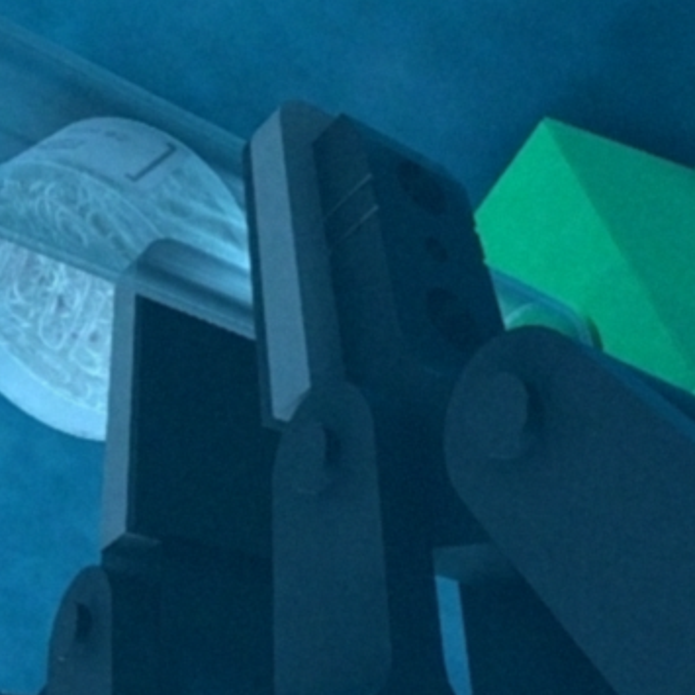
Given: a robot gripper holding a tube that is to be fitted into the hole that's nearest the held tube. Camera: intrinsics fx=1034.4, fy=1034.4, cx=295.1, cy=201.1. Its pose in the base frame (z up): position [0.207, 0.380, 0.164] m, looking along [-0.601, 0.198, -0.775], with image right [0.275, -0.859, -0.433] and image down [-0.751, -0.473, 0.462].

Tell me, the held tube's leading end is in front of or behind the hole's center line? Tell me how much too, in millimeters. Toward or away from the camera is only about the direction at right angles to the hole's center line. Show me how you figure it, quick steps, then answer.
Leading end at (534, 370), hole at (550, 377)
Gap along the axis ≈ 2.1 mm
Pushed straight in, it lands at (546, 373)
Its miss has a component of 3.7 px away from the viewer
Scale that way ≈ 4.75 px/mm
Offset = 3.7 / 4.75 = 0.8 mm
Answer: 0.8 mm behind
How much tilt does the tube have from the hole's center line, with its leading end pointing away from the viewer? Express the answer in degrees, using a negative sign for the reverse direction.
7
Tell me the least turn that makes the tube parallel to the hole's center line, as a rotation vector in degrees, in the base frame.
[0, -6, 9]
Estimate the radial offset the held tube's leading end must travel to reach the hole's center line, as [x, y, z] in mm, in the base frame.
[0.3, -0.5, 0.6]
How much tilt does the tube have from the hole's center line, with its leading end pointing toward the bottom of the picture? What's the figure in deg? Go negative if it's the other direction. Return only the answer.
8
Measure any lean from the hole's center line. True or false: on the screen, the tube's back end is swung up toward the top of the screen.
True
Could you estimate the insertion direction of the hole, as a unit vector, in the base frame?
[-0.18, -0.80, -0.57]
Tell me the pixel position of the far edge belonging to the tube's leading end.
(485, 358)
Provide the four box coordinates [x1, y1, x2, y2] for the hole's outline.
[501, 300, 604, 455]
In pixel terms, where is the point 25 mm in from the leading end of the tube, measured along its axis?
(397, 309)
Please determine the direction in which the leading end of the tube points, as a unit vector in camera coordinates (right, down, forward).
[0.79, 0.39, 0.48]
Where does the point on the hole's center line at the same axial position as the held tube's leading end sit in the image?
(537, 374)
